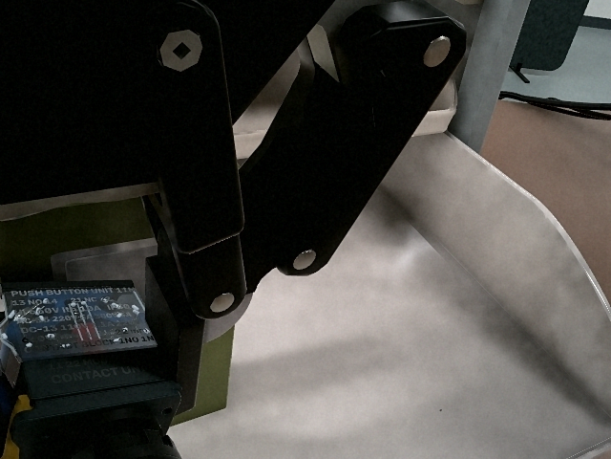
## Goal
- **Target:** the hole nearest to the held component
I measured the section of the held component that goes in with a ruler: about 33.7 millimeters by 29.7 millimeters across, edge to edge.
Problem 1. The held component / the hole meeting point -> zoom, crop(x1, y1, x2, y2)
crop(0, 139, 320, 459)
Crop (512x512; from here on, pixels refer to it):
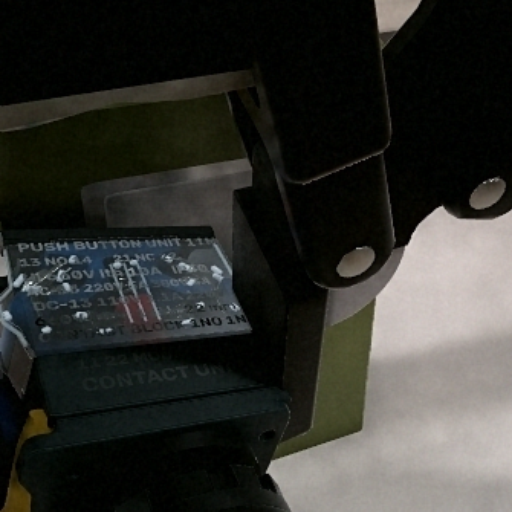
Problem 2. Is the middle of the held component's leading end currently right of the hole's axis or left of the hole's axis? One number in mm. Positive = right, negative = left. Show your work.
Leading end at x=93, y=295, hole at x=217, y=244
Gap along the axis ≈ 5.4 mm
Pushed straight in, it lands at x=88, y=273
Its miss has a component of 131.8 px left
Scale that way ≈ 6.18 px/mm
Offset = 131.8 / 6.18 = 21.3 mm
Answer: -21.3
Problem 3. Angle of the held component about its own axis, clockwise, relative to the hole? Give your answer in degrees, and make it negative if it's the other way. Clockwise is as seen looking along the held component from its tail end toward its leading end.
17
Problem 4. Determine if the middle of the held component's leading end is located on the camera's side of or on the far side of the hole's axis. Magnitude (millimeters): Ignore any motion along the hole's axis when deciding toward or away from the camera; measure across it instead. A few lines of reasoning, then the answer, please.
Leading end at x=93, y=295, hole at x=217, y=244
Gap along the axis ≈ 5.4 mm
Pushed straight in, it lands at x=88, y=273
Its miss has a component of 7.3 px towards the camera
Scale that way ≈ 4.17 px/mm
Offset = 7.3 / 4.17 = 1.8 mm
Answer: 1.8 mm to the camera's side
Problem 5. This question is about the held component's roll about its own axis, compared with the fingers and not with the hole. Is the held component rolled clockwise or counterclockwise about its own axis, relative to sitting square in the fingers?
Clockwise
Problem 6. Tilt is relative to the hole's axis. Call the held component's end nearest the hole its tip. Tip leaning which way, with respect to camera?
Toward the camera.
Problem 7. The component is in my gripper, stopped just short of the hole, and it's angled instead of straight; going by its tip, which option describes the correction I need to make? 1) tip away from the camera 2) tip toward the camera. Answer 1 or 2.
1
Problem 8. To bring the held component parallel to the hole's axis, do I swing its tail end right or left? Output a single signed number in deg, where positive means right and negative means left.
-5
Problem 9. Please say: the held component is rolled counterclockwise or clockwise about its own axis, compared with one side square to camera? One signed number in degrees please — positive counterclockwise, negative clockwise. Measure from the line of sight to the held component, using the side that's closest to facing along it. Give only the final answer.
-24
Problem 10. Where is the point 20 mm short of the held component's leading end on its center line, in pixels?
x=124, y=385
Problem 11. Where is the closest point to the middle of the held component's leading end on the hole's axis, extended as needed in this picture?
x=224, y=264
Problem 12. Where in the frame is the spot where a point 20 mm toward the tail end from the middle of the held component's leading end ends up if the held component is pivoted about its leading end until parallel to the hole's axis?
x=111, y=388
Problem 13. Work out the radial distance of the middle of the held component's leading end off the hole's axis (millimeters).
21.4
